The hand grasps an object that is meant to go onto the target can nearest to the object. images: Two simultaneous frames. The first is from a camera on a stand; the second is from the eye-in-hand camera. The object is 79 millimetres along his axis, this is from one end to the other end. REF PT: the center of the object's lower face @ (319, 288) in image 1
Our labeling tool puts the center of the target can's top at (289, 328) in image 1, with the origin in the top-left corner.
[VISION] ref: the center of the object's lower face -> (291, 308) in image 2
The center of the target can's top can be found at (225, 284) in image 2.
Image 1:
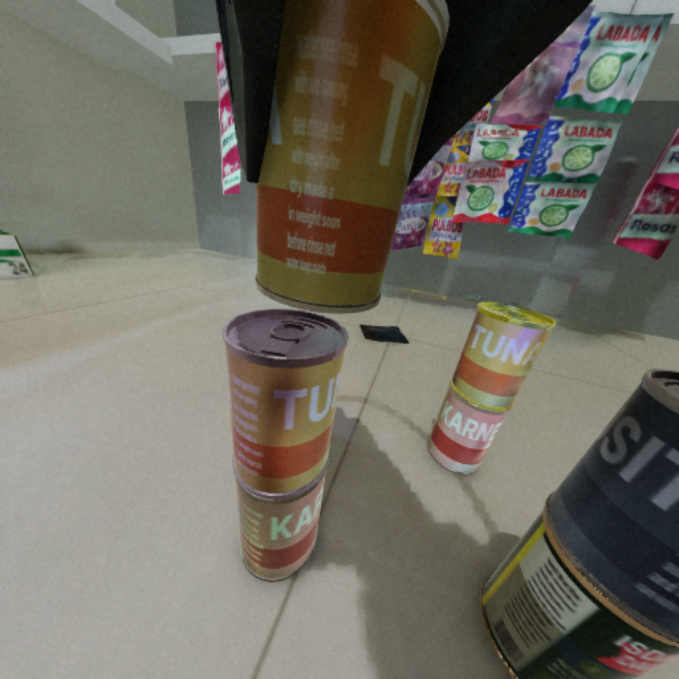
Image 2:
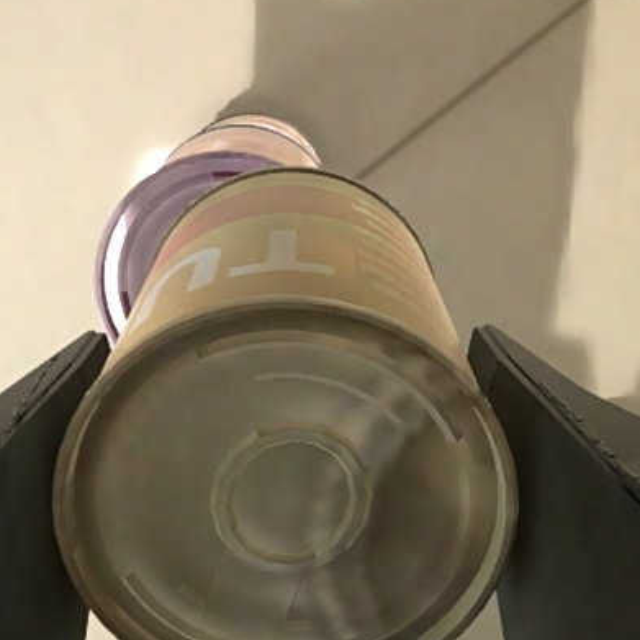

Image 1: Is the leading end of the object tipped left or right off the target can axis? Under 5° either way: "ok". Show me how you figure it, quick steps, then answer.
Leading end at (319, 288)
50 mm back along its center line: (337, 146)
If it were straight, that would be at (332, 148)
The difference has a component of 3.9 px right
At about 2.91 px/mm, that's 3.9 / 2.91 = 1.3 mm
Its back end leans asin(1.3 / 50) = 1° that way, so its leading end points left
=> ok

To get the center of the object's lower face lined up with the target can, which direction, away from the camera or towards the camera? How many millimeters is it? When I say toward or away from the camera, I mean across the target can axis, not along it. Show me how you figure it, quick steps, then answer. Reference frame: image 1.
Image 1: leading end at (319, 288), target can at (289, 328)
Image 2: leading end at (291, 308), target can at (225, 284)
Let g be the gap along the axis, d the offset away from image 1's camera, and s the offset to the right in image 1
s ≈ 12.2 mm
In image 1 it looks 18.2 mm out along the axis: 0.92 g + 0.39 d - 0.02 s = 18.2
In image 2 it looks 1.1 mm out along the axis: 0.22 g - 0.96 d + 0.17 s = 1.1
Solving: g = 17.9 mm, d = 5.1 mm
=> 5.1 mm towards

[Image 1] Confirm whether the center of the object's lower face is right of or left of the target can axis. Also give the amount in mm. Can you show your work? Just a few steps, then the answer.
Leading end at (319, 288), target can at (289, 328)
Gap along the axis ≈ 17.9 mm
Pushed straight on, it lands at (316, 325)
Its miss has a component of 26.9 px right
Scale that way ≈ 2.21 px/mm
Offset = 26.9 / 2.21 = 12.2 mm
=> 12.2 mm right

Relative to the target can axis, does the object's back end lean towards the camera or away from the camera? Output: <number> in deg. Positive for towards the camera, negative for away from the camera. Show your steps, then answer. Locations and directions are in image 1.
If it were straight, the object would be seen about 77° from end-on
It's seen about 72° from end-on
Its back end leans 77 - 72 = 5° towards the camera, so its leading end points away from the camera
=> 5
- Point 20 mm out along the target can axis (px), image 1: (290, 283)
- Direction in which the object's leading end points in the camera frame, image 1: [-0.16, 0.86, 0.49]
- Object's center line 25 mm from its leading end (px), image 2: (290, 358)
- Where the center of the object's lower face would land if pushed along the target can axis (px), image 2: (290, 287)
